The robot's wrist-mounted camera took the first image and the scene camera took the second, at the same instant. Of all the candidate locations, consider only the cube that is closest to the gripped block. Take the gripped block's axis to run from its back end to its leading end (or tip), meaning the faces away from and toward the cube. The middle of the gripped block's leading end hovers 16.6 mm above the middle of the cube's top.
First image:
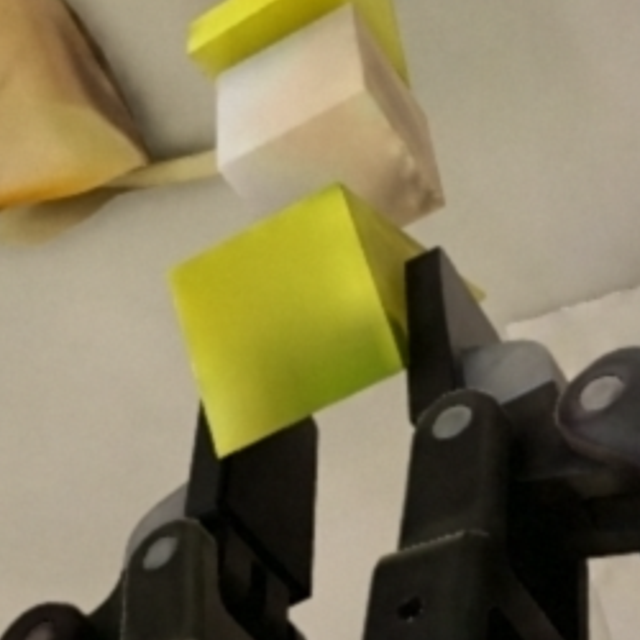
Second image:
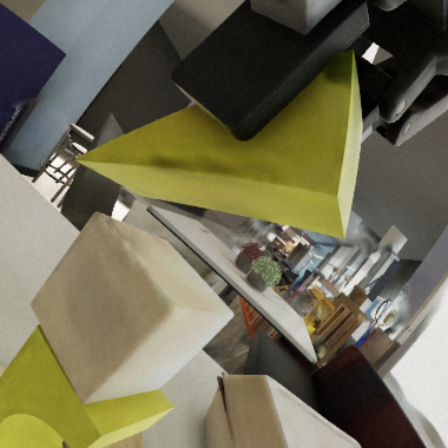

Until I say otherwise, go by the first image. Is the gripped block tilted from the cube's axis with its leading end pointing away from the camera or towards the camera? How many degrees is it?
towards, 24°

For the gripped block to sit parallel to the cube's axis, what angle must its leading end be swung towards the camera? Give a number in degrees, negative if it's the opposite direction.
-24

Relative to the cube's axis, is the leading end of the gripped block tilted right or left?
left

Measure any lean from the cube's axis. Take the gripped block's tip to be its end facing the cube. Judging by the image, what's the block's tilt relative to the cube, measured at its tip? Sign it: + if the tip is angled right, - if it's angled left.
-11°

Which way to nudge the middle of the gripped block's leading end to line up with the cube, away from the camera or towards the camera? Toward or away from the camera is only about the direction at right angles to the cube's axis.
towards
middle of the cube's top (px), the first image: (334, 188)
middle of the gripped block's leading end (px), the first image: (344, 283)
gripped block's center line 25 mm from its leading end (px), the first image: (391, 423)
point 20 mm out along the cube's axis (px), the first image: (343, 265)
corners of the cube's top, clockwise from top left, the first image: (212, 169), (365, 85), (450, 207), (307, 280)
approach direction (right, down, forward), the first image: [-0.13, -0.68, 0.72]
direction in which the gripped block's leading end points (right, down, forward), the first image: [-0.32, -0.88, 0.35]
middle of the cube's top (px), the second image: (170, 265)
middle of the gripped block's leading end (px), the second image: (208, 194)
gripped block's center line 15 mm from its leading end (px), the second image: (224, 135)
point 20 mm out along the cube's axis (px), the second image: (230, 193)
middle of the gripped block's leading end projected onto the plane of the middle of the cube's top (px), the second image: (162, 250)
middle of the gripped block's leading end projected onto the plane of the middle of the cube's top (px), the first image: (336, 220)

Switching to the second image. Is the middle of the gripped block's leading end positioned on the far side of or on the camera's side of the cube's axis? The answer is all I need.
far side

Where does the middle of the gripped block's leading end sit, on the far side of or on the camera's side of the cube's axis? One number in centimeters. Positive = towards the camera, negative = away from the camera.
-0.6
